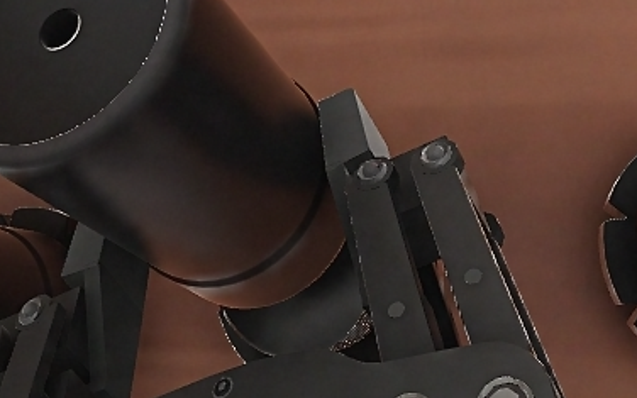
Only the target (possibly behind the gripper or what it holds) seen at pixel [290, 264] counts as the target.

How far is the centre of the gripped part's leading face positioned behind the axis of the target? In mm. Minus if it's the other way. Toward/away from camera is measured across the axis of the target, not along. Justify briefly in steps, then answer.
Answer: Leading end at (256, 197), target at (290, 264)
Gap along the axis ≈ 10.7 mm
Pushed straight on, it lands at (270, 203)
Its miss has a component of 35.5 px away from the viewer
Scale that way ≈ 4.52 px/mm
Offset = 35.5 / 4.52 = 7.9 mm
So: 7.9
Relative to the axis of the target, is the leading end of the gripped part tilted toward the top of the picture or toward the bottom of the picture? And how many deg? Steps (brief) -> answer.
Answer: Leading end at (256, 197)
50 mm back along its center line: (139, 97)
If it were straight, that would be at (159, 157)
The difference has a component of 53.0 px toward the top of the picture
At about 6.62 px/mm, that's 53.0 / 6.62 = 8.0 mm
Its tail end leans asin(8.0 / 50) = 9° that way, so its leading end points toward the bottom of the picture
So: 9° down
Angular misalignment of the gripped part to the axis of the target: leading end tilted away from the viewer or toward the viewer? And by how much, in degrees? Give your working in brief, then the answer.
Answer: Leading end at (256, 197)
50 mm back along its center line: (139, 97)
If it were straight, that would be at (159, 157)
The difference has a component of 41.0 px away from the viewer
At about 5.76 px/mm, that's 41.0 / 5.76 = 7.1 mm
Its tail end leans asin(7.1 / 50) = 8° that way, so its leading end points toward the viewer
So: 8° toward
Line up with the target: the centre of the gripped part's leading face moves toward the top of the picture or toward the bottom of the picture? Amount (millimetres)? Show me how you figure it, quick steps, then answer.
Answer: Leading end at (256, 197), target at (290, 264)
Gap along the axis ≈ 10.7 mm
Pushed straight on, it lands at (270, 203)
Its miss has a component of 52.2 px toward the top of the picture
Scale that way ≈ 4.93 px/mm
Offset = 52.2 / 4.93 = 10.6 mm
So: 10.6 mm down
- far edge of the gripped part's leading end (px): (170, 174)
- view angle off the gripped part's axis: 29°
